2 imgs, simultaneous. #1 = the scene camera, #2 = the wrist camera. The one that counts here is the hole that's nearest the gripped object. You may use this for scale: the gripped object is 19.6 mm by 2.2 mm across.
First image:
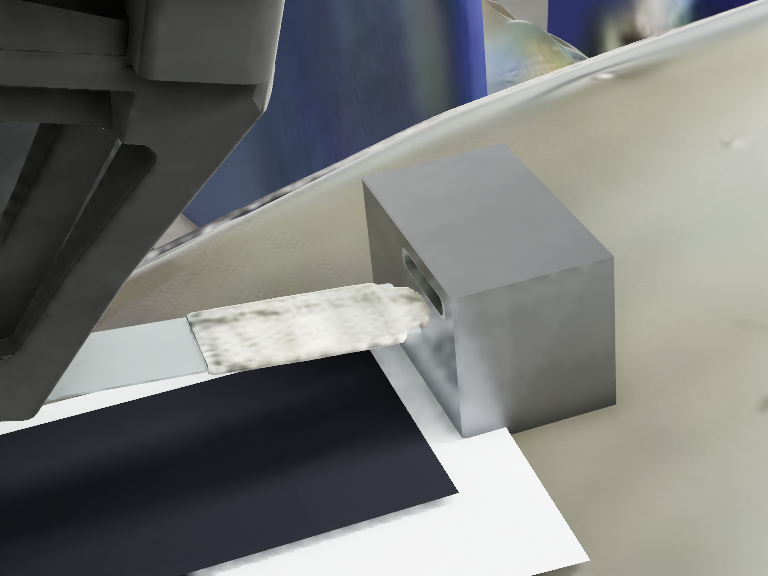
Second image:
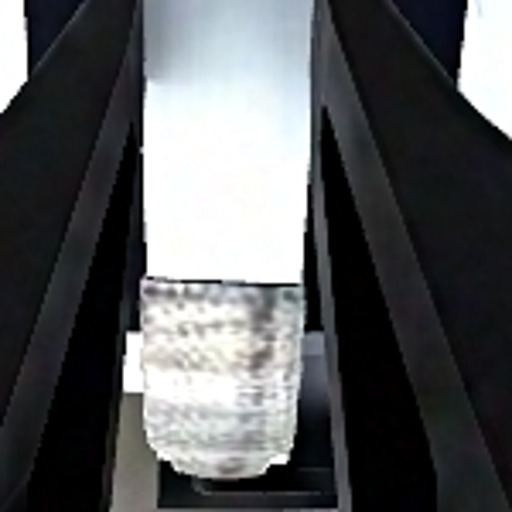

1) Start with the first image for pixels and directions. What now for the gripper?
Tilt the gripped object's tail end 5° down in the image and 4° away from the camera, pivoting on its leading end. Roll it 3° counterclockwise, as seen from its tail end. Shift the gripped object 4.3 mm up in the image and 7.0 mm away from the camera. Then push it straight in.

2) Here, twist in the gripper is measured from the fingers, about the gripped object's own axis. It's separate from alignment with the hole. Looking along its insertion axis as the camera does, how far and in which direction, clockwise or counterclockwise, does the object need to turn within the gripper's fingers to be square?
It needs to turn 2° counterclockwise in the fingers.

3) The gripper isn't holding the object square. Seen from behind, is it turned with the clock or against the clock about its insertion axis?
It's turned with the clock.
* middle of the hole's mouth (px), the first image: [422, 282]
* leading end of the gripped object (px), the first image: [424, 305]
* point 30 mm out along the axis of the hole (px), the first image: [274, 321]
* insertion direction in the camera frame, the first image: [0.94, -0.24, 0.23]
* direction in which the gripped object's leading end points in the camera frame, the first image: [0.94, -0.16, 0.29]
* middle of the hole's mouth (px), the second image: [280, 481]
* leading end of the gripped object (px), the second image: [219, 473]
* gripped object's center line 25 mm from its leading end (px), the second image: [221, 372]
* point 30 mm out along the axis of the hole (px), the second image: [290, 343]
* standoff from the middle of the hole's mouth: 2.6 mm
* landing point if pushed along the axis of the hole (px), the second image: [219, 483]
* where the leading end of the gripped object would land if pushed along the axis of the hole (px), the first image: [437, 302]

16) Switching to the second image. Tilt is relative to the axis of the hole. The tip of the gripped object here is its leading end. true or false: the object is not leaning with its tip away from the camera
false

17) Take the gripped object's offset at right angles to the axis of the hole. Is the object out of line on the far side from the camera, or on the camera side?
On the camera side, 0.8 mm.

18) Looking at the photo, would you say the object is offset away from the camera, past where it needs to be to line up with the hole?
No
